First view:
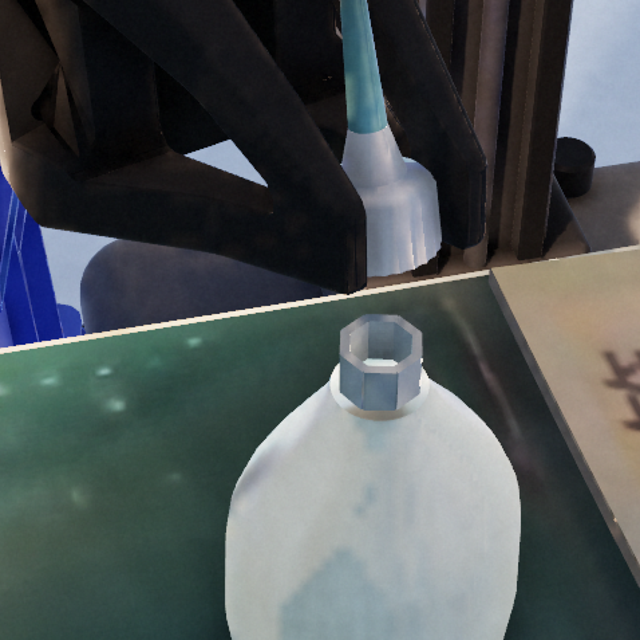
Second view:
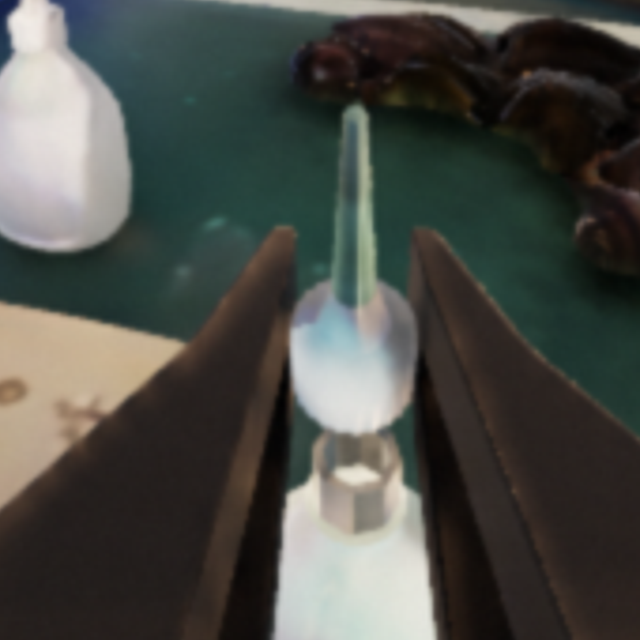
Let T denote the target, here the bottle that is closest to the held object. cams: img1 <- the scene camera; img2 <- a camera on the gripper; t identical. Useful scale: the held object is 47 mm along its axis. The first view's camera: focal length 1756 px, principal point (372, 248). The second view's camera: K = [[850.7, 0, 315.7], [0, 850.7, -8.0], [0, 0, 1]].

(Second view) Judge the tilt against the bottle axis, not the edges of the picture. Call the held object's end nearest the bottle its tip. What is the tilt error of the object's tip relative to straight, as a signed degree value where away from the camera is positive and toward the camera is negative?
+15°
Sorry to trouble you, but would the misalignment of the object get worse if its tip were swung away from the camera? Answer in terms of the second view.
Yes
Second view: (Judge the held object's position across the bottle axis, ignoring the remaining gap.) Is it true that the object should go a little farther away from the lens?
Yes
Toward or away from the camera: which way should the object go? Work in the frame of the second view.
Away from the camera
